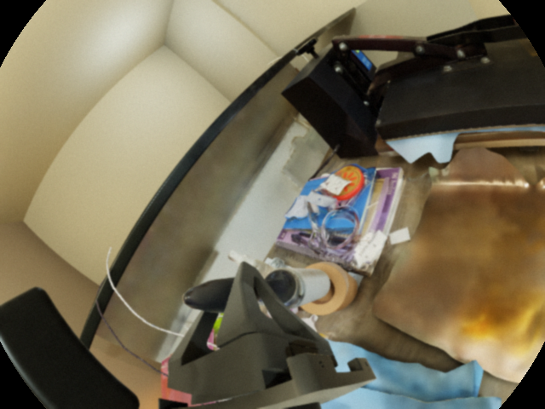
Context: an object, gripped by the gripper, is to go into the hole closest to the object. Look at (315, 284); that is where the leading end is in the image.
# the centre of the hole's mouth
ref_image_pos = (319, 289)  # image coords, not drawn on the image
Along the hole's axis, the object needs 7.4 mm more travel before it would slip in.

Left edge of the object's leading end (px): (300, 283)
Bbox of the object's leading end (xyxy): [300, 268, 330, 299]
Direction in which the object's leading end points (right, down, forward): [0.48, 0.29, 0.83]
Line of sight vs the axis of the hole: 16.1 degrees
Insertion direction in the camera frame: [0.42, 0.20, 0.88]
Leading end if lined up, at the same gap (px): (318, 290)
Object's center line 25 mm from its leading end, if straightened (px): (310, 287)
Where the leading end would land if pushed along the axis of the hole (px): (316, 283)

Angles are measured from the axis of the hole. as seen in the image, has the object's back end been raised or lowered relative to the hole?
it's been raised.

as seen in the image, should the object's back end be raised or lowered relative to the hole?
it should be lowered.

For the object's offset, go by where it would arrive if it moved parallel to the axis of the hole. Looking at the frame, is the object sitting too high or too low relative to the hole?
Too high

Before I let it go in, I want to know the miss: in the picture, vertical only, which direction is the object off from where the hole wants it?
Up

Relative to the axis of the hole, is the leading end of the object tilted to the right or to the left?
Right
